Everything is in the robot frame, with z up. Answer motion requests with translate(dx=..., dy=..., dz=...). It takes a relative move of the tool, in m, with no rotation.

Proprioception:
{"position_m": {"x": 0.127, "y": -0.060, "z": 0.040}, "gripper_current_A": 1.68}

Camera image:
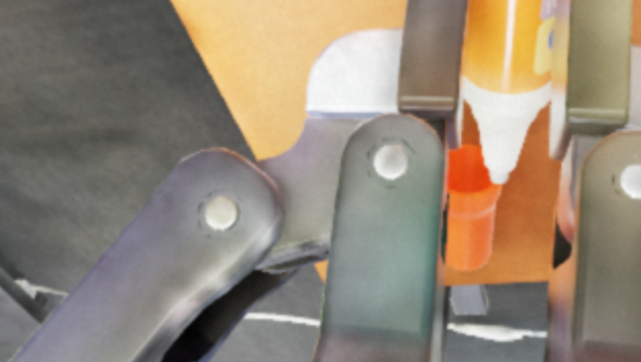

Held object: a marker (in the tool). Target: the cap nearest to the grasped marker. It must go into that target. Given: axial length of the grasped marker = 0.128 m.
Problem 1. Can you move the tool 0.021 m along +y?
translate(dx=0.000, dy=0.021, dz=0.000)
